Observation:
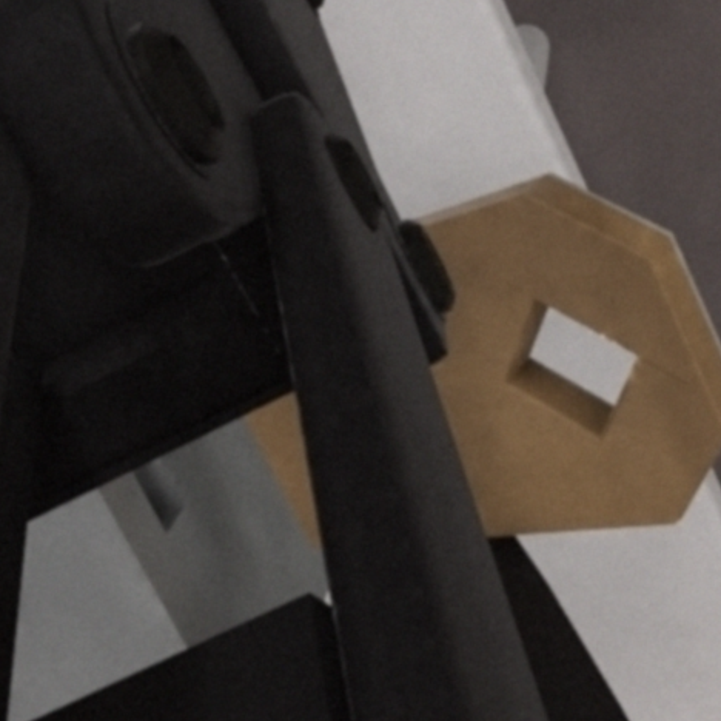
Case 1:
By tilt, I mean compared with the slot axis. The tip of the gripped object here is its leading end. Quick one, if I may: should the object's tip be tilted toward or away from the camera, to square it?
Toward
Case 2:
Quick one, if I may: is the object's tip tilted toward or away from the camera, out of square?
Away
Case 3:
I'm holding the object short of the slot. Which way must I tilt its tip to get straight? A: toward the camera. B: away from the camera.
A
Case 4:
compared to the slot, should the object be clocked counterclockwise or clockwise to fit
counterclockwise
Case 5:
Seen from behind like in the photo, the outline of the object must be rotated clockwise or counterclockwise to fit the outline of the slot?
counterclockwise
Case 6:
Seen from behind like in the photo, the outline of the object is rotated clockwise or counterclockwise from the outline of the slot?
clockwise
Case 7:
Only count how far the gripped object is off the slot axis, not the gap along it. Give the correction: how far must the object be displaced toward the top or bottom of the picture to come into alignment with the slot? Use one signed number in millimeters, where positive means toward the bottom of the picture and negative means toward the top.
-8.2 mm
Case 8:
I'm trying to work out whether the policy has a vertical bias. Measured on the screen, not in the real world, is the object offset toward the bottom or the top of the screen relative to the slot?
Bottom
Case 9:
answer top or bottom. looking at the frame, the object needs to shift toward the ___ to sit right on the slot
top
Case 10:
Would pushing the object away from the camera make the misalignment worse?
No
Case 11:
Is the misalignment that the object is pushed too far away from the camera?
No
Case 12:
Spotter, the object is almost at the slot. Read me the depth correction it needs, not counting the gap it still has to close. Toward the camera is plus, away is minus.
-2.0 mm
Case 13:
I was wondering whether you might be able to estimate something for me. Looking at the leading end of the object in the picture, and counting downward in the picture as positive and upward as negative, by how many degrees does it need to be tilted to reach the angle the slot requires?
+5°
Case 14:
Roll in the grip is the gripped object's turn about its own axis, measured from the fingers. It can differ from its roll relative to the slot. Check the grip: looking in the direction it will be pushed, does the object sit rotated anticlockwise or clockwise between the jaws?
It sits rotated clockwise between the jaws.
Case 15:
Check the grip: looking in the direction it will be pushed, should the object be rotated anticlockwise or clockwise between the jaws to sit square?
It should be rotated anticlockwise between the jaws.
